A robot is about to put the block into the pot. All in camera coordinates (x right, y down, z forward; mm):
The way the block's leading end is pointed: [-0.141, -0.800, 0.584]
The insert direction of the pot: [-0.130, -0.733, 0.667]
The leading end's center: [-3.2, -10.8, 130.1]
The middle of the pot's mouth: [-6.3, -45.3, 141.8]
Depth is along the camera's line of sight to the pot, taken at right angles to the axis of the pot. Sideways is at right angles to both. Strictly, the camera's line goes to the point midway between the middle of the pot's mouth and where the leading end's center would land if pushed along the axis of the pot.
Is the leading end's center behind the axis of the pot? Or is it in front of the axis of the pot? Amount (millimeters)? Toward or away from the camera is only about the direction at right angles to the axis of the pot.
14.3 mm behind

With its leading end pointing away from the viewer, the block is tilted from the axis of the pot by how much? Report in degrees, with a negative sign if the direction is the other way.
-6

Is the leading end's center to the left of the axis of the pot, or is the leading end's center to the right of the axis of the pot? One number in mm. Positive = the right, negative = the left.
-3.0
